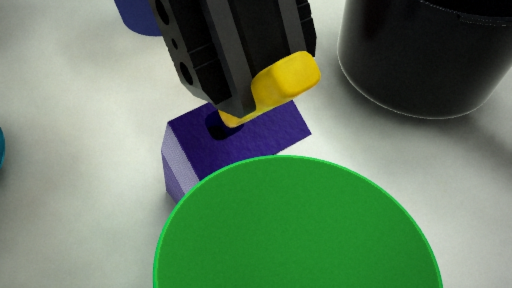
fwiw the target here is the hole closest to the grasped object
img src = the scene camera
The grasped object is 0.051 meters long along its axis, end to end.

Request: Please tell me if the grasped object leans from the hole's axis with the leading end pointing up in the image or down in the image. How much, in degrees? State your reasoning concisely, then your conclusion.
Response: Leading end at (235, 111)
50 mm back along its center line: (295, 72)
If it were straight, that would be at (280, 53)
The difference has a component of 16.5 px down in the image
At about 4.14 px/mm, that's 16.5 / 4.14 = 4.0 mm
Its rear end leans asin(4.0 / 50) = 5° that way, so its leading end points up in the image
=> up, 5°

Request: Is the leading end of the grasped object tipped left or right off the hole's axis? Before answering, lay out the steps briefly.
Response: Leading end at (235, 111)
50 mm back along its center line: (295, 72)
If it were straight, that would be at (280, 53)
The difference has a component of 15.8 px right
At about 4.2 px/mm, that's 15.8 / 4.2 = 3.8 mm
Its rear end leans asin(3.8 / 50) = 4° that way, so its leading end points left
=> left

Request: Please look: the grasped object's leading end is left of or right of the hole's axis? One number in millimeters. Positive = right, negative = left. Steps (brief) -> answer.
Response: Leading end at (235, 111), hole at (224, 122)
Gap along the axis ≈ 13.3 mm
Pushed straight in, it lands at (228, 120)
Its miss has a component of 3.7 px right
Scale that way ≈ 2.73 px/mm
Offset = 3.7 / 2.73 = 1.4 mm
=> 1.4

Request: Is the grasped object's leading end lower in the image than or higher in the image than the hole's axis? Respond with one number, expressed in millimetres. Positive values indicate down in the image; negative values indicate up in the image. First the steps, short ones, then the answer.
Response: Leading end at (235, 111), hole at (224, 122)
Gap along the axis ≈ 13.3 mm
Pushed straight in, it lands at (228, 120)
Its miss has a component of 1.8 px up in the image
Scale that way ≈ 2.68 px/mm
Offset = 1.8 / 2.68 = 0.7 mm
=> -0.7
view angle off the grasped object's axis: 19°
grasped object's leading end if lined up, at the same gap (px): (231, 112)
